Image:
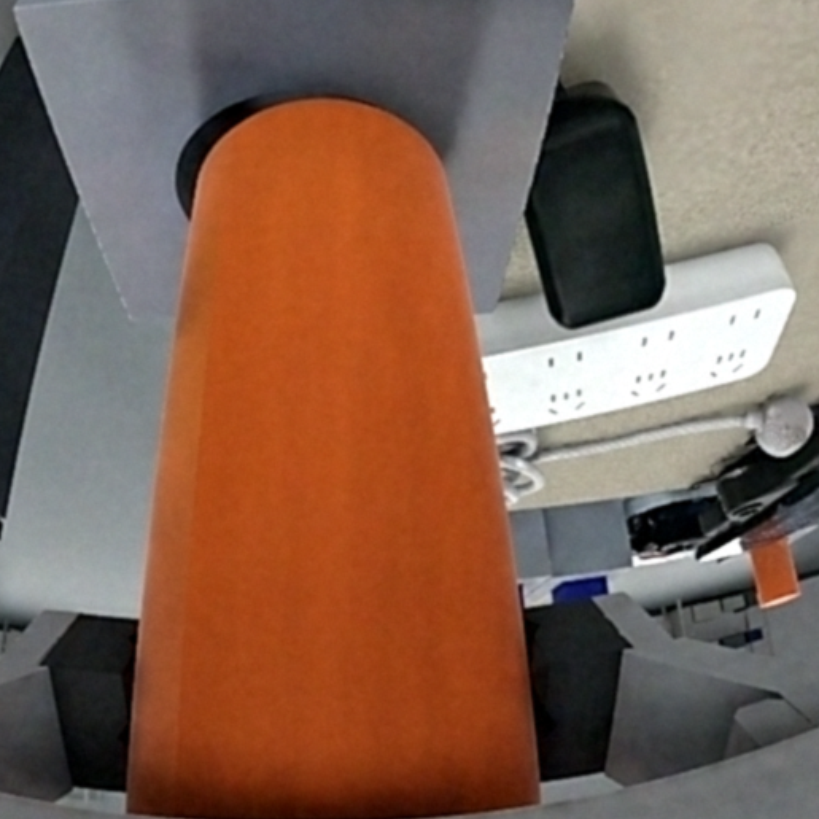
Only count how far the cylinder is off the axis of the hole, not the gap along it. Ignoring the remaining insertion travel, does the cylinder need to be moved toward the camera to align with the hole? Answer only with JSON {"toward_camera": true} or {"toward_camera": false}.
{"toward_camera": false}

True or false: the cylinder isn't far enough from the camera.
True

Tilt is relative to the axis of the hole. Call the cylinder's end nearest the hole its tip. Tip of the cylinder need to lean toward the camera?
Yes

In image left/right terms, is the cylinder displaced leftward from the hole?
No
